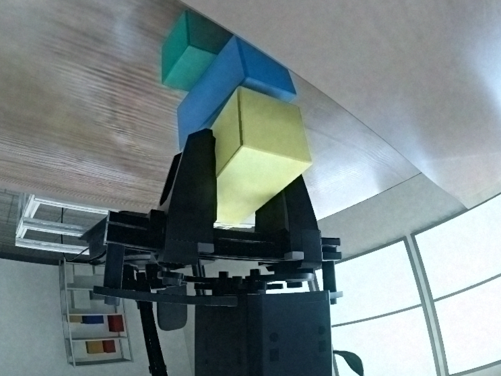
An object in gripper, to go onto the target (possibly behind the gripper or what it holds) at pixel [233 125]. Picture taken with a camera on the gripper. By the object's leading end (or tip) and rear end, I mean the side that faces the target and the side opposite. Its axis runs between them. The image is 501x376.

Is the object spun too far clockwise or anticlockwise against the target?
anticlockwise

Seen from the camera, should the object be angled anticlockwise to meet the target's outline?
No

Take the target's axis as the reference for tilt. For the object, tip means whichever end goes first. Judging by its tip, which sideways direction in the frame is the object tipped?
Right

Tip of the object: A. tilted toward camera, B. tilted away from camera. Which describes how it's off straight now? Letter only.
B

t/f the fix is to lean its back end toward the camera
false
